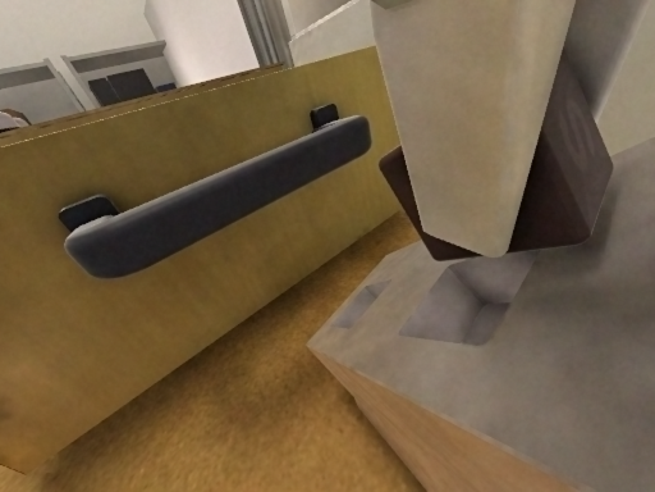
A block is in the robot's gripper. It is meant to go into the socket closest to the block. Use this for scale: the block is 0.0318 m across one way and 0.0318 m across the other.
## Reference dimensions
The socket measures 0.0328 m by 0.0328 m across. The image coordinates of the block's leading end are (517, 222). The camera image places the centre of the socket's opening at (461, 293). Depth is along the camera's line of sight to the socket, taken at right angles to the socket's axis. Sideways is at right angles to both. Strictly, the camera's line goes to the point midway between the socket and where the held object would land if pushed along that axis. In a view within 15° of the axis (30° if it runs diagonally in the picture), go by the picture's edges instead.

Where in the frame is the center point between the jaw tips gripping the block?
(501, 200)
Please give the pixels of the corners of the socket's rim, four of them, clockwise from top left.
(448, 264), (546, 240), (485, 347), (396, 335)
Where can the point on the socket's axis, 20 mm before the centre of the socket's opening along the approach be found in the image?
(412, 240)
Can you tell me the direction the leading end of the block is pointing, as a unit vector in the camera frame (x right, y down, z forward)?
[0.55, 0.82, 0.16]
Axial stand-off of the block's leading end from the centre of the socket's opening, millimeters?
6.9 mm
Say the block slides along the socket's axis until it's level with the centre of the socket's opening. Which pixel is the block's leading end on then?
(535, 242)
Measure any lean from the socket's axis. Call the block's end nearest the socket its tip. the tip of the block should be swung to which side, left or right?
right
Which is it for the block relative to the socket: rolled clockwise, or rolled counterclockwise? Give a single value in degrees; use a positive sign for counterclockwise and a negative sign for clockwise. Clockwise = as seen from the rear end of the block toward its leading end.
6.5
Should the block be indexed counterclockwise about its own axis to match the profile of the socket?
no
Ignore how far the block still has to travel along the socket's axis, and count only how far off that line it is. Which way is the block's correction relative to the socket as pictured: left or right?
Left
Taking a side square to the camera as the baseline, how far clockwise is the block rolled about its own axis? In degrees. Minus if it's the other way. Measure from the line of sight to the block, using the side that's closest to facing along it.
25.2
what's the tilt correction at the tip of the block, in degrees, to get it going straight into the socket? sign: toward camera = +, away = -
+4.9°
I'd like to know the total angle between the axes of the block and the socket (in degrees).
12.7°
